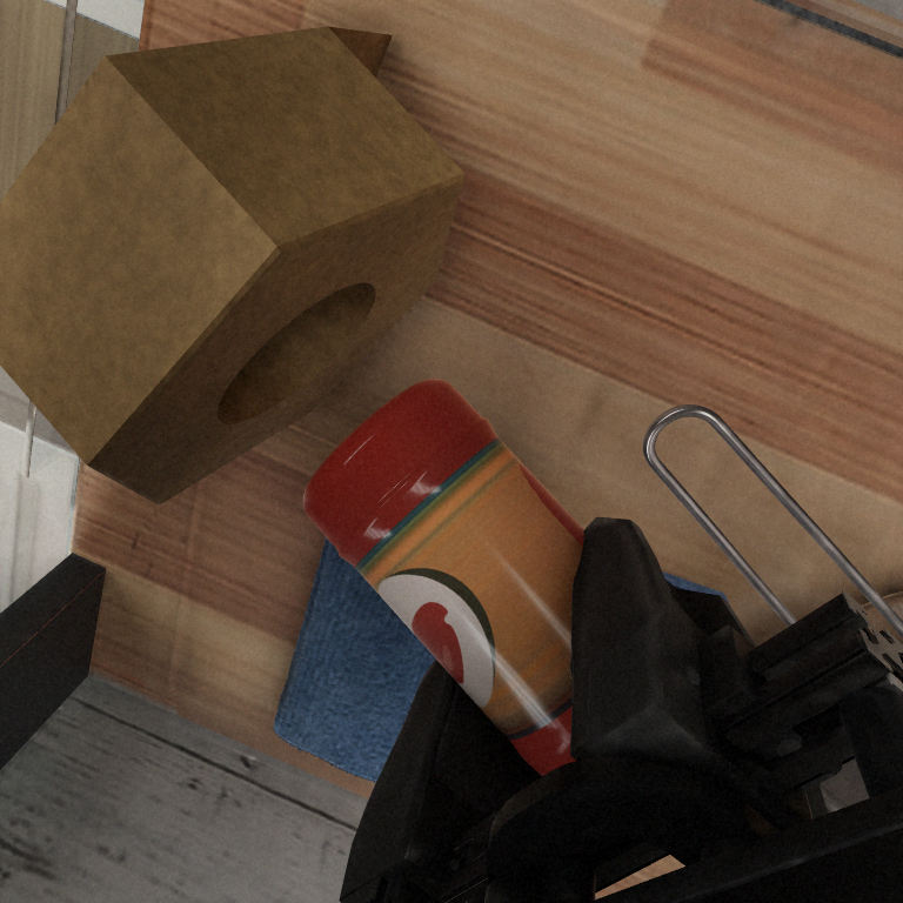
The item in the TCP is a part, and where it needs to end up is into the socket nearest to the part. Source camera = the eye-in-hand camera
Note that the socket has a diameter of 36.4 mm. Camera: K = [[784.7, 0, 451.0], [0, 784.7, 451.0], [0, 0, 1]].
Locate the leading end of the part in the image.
(367, 435)
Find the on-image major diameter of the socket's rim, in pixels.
205 px
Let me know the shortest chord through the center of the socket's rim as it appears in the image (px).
57 px
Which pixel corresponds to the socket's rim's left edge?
(222, 423)
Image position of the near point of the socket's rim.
(278, 331)
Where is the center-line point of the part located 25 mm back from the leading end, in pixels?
(464, 541)
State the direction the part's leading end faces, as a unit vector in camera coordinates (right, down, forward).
[-0.67, -0.74, 0.07]
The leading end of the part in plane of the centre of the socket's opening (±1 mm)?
no
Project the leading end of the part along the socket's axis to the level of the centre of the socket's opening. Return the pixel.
(295, 354)
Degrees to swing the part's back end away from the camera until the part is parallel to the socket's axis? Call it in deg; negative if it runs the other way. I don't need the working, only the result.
1
